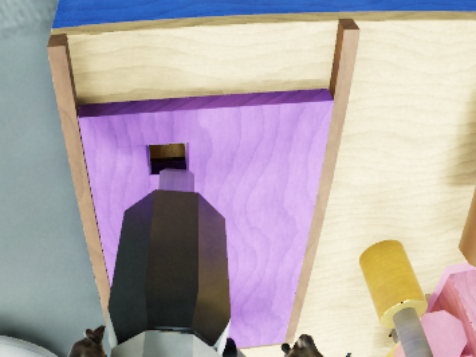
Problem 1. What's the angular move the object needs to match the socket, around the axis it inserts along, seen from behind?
6 degrees counterclockwise
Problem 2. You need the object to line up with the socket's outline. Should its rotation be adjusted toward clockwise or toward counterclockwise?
It should be adjusted toward counterclockwise.
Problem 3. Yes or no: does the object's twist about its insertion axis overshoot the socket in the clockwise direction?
Yes
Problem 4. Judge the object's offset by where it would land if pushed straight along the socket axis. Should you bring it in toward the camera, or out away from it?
In toward the camera
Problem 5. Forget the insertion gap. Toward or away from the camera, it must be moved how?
Toward the camera
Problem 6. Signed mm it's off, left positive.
-1.9 mm
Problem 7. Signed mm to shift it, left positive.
1.9 mm
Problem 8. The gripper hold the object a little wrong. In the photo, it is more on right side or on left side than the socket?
Right side
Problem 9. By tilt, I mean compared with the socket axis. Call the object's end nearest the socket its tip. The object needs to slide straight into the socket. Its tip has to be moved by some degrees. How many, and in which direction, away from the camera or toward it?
9 degrees, toward the camera.
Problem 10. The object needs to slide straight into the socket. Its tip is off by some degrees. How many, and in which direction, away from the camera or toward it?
9 degrees, away from the camera.
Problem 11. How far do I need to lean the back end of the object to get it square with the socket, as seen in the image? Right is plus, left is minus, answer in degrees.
5°
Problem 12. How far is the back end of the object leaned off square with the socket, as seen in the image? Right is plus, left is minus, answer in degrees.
-5°
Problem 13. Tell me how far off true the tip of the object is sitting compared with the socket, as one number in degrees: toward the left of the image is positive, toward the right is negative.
-5°
